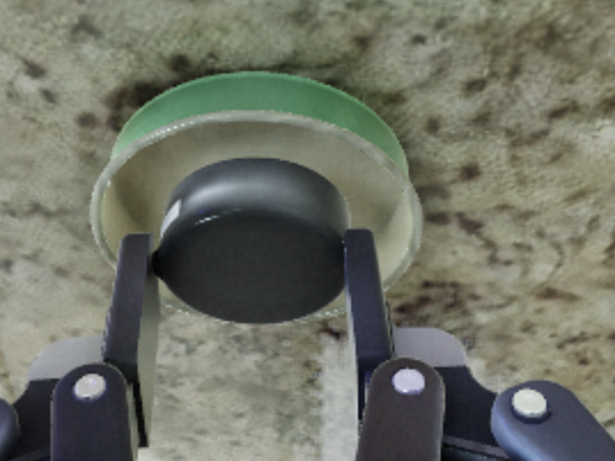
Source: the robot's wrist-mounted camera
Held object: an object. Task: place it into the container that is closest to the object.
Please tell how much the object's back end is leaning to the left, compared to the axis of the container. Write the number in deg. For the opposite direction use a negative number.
-1
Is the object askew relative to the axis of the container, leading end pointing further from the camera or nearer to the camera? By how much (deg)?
0°
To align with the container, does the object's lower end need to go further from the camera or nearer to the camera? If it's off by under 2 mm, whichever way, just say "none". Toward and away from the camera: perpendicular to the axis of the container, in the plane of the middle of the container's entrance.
further
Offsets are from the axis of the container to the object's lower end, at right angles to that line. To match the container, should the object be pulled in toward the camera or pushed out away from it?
Pushed out
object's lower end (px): (257, 218)
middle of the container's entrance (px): (256, 233)
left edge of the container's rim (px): (98, 224)
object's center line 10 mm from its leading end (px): (255, 257)
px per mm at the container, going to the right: 4.5
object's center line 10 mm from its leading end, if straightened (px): (254, 257)
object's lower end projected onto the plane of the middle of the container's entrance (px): (257, 210)
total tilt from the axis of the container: 1°
